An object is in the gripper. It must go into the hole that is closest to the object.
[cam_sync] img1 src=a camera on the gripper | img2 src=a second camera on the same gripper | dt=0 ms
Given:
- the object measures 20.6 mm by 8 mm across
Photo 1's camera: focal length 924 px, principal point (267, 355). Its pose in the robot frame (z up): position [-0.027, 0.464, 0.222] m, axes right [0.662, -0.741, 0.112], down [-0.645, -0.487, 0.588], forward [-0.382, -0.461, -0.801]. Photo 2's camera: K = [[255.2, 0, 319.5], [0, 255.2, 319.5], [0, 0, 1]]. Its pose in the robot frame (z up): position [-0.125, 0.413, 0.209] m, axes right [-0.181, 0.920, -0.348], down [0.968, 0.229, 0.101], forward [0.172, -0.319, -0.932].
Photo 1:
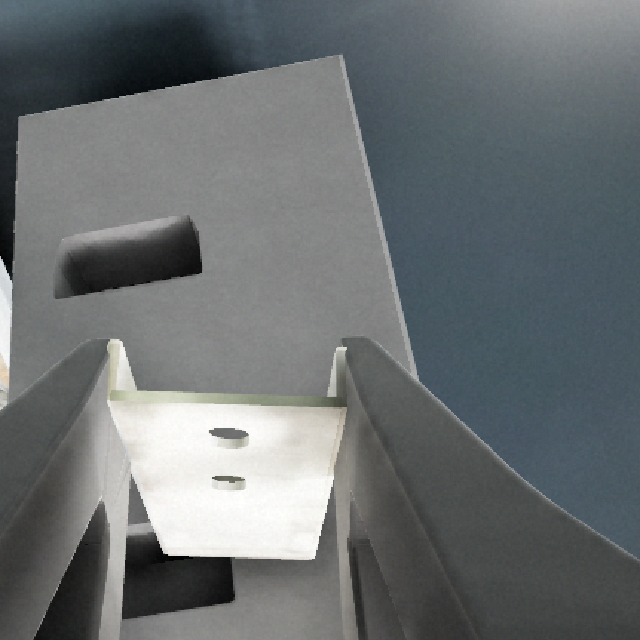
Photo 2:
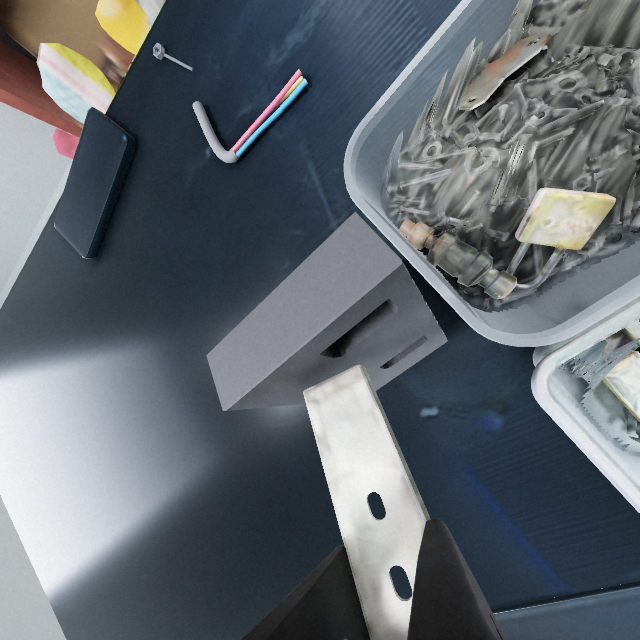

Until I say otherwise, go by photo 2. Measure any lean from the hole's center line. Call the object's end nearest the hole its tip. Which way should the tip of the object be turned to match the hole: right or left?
Left
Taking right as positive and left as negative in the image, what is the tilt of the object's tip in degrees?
9°
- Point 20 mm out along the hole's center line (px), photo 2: (400, 388)
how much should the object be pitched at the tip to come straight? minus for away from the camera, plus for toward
+4°
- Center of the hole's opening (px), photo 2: (361, 332)
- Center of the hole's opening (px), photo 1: (140, 569)
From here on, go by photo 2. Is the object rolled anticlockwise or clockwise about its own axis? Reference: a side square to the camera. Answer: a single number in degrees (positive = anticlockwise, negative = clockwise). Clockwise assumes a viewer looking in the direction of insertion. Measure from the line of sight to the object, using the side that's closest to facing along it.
17
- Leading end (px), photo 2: (335, 379)
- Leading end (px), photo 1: (240, 529)
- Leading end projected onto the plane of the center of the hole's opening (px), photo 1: (248, 545)
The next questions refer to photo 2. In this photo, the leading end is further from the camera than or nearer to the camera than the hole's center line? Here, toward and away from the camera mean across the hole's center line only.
Further
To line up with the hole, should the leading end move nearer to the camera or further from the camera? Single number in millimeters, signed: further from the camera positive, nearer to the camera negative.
-5.6
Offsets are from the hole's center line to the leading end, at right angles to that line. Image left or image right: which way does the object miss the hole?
Image left
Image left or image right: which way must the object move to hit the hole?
Image right
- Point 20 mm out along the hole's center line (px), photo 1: (99, 519)
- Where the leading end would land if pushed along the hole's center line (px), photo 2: (325, 361)
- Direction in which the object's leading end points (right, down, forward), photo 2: [-0.29, -0.80, 0.53]
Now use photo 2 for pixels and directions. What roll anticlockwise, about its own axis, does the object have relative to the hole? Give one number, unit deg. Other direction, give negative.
-9
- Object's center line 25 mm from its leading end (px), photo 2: (365, 466)
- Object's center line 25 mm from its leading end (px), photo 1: (236, 472)
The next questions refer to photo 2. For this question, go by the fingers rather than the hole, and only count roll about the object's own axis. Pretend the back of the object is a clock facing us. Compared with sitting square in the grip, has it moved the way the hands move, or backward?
It has moved the way the hands move, 3°.
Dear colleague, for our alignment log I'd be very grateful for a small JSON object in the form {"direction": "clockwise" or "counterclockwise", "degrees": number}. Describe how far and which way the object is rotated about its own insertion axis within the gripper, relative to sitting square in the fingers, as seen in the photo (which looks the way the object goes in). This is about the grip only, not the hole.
{"direction": "clockwise", "degrees": 3}
